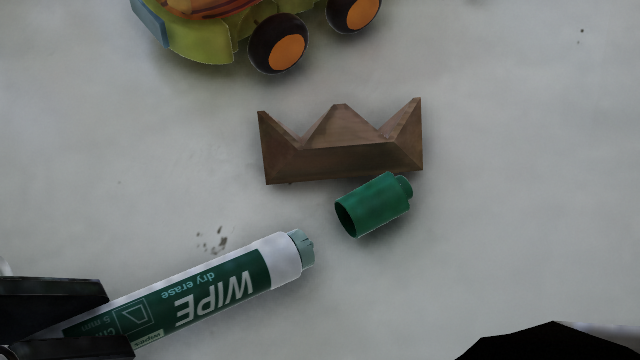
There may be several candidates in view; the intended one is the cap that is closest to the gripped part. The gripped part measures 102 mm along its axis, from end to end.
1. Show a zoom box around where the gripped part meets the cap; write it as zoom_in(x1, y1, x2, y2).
zoom_in(200, 140, 410, 350)
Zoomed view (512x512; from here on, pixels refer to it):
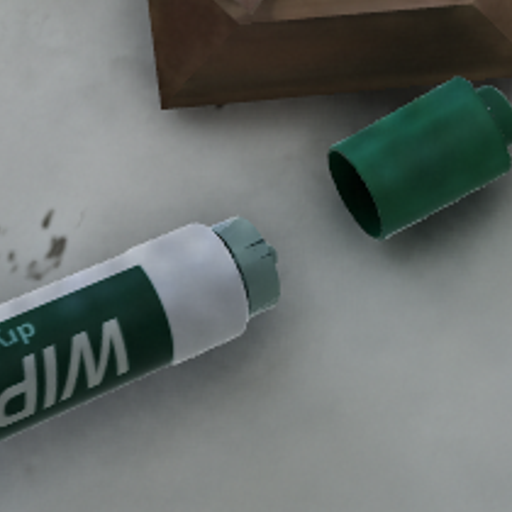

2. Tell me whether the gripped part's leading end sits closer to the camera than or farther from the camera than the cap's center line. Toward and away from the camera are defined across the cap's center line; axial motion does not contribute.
Closer

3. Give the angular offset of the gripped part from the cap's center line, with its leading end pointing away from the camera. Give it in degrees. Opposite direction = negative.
10.2

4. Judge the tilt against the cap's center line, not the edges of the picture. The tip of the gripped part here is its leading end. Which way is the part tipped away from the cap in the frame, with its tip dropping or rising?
dropping
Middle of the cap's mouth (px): (355,194)
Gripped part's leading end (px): (276,252)
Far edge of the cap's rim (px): (343,200)
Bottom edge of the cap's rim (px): (379,237)
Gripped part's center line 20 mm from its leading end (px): (154,304)
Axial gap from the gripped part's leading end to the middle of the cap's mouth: 16 mm
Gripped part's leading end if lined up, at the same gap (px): (264,244)
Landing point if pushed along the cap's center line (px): (368,201)
